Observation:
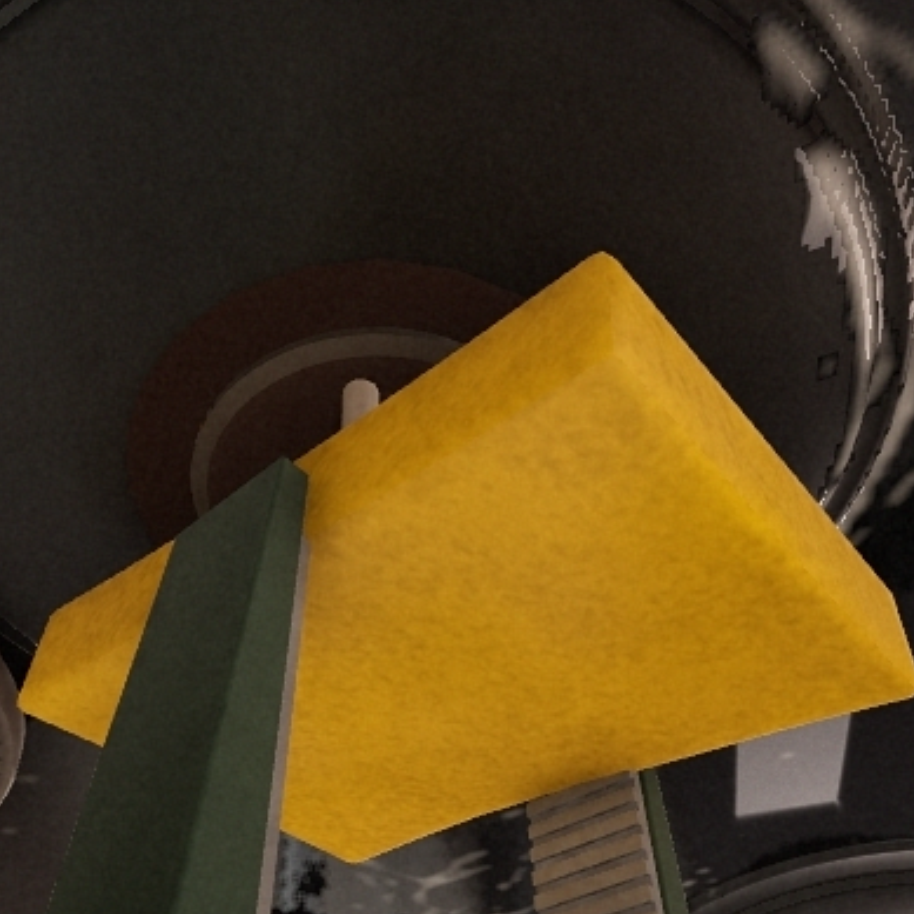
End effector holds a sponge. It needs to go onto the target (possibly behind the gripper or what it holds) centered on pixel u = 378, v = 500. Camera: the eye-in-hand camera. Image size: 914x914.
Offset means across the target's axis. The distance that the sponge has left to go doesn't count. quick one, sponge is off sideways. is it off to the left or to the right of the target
to the right

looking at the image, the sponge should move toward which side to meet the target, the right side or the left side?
the left side

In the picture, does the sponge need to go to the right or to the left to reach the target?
It needs to go to the left.

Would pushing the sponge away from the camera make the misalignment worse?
Yes

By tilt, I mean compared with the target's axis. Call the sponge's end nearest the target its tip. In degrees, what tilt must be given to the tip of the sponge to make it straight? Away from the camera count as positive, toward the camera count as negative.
+6°

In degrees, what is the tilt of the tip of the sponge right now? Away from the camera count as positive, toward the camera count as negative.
-6°

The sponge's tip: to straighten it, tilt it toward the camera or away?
Away, by 6°.

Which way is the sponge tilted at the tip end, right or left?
Right
